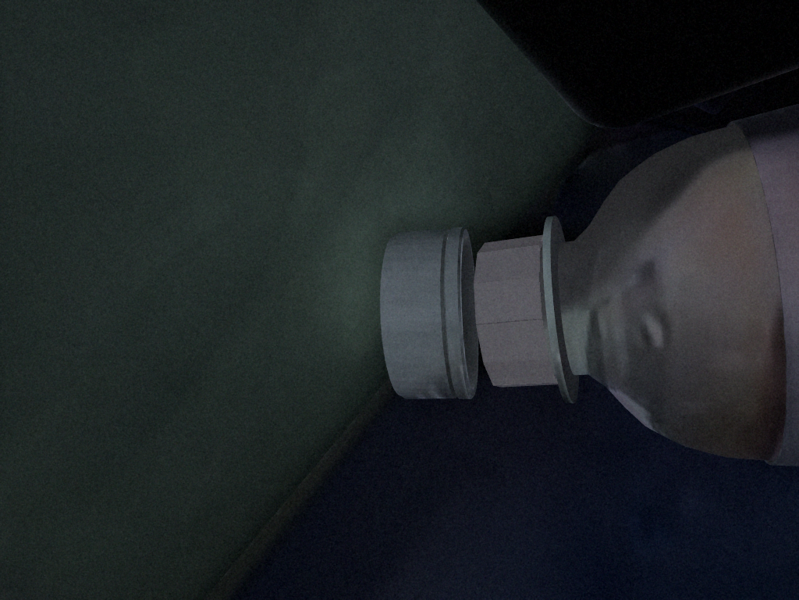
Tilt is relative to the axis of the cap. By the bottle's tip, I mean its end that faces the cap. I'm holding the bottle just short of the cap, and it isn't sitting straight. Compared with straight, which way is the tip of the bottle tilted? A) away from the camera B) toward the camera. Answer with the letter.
A
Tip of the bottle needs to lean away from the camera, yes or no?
No
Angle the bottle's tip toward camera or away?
toward
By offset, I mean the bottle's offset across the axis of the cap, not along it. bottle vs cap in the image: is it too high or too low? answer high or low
low
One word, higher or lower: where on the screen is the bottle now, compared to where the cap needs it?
lower
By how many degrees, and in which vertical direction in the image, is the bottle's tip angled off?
3° down
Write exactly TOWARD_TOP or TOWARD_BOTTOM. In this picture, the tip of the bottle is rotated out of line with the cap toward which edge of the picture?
TOWARD_BOTTOM
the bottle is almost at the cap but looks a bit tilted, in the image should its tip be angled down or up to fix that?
its tip should be angled up.
